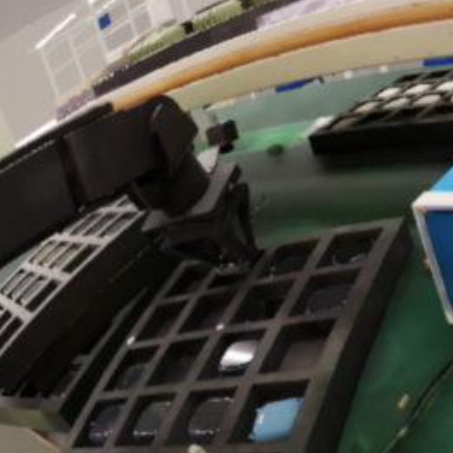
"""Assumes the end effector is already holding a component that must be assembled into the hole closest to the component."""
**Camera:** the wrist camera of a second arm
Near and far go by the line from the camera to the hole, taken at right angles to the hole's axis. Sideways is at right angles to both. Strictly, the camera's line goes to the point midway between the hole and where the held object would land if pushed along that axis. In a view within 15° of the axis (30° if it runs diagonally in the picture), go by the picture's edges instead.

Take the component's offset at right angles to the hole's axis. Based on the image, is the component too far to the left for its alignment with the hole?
No
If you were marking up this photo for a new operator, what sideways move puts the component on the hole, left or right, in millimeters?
Left, 5.6 mm
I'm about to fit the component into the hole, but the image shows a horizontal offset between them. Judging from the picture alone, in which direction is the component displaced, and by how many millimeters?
Right, 5.6 mm.
